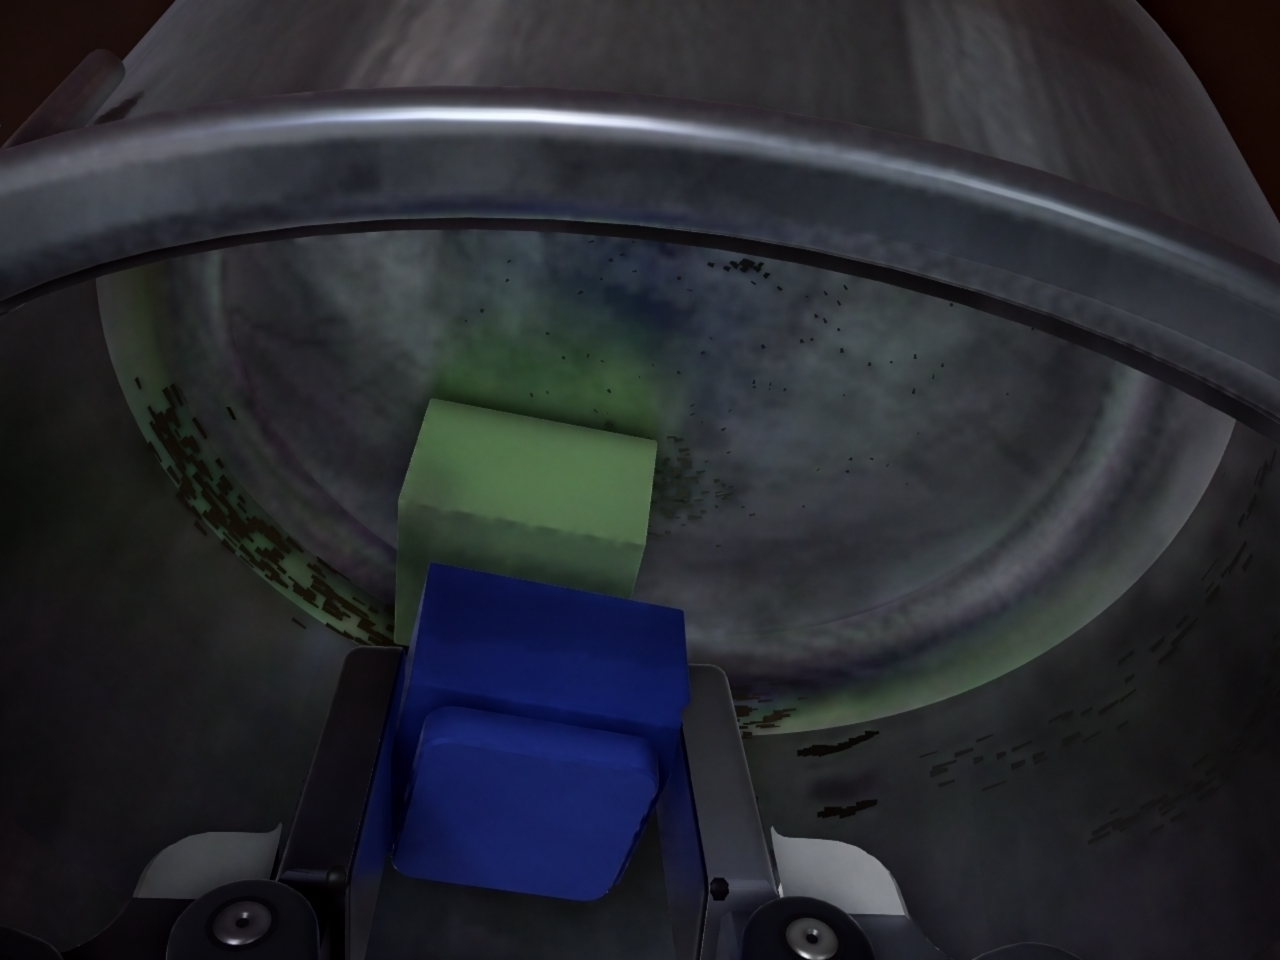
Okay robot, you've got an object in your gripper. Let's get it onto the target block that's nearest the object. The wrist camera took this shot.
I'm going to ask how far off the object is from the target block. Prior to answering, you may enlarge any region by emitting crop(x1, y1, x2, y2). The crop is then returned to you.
crop(270, 420, 760, 910)
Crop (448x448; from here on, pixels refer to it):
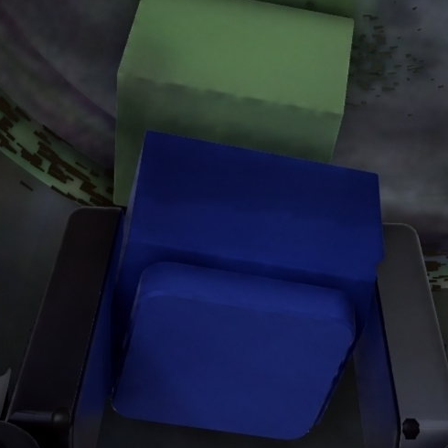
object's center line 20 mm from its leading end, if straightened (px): (215, 357)
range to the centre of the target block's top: 16.2 cm
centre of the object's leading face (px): (238, 229)
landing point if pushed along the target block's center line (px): (249, 167)

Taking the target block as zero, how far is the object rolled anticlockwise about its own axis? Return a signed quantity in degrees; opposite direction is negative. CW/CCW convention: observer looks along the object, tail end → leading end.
-6

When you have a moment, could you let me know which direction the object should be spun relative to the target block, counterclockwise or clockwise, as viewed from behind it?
Counterclockwise
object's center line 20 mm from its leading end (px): (230, 348)

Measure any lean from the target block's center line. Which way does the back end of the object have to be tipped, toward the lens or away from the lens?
Away from the lens

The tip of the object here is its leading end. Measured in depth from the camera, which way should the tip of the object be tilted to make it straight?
Toward the camera

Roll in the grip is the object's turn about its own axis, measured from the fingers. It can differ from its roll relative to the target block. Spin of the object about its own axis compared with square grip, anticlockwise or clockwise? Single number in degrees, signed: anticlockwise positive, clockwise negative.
-10
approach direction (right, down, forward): [0.09, -0.71, 0.70]
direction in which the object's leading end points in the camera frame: [-0.02, -0.63, 0.78]
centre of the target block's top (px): (220, 163)
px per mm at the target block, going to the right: 6.8
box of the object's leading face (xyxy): [109, 128, 379, 314]
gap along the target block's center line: 11.0 mm

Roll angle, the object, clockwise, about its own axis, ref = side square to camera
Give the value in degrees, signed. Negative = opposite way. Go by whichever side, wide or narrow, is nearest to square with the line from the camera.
10
